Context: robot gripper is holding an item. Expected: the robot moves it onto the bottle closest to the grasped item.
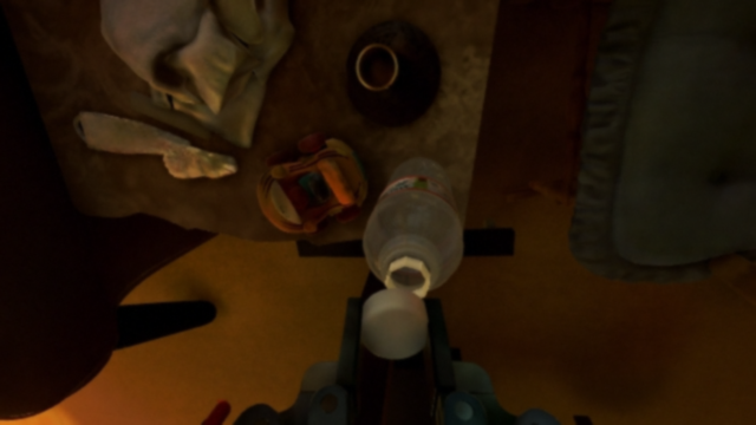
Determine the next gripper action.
Tilt the item's rear end 8° to the left, pivoting on its leading end. Move the item 4 mm to the right. Then guide it straight on.
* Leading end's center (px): (394, 315)
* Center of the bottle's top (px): (407, 283)
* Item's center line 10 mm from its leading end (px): (395, 333)
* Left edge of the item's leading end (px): (360, 312)
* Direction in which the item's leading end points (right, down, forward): [0.02, -0.37, 0.93]
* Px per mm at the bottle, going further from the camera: 1.7
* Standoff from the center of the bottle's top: 26 mm
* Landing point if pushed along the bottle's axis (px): (400, 280)
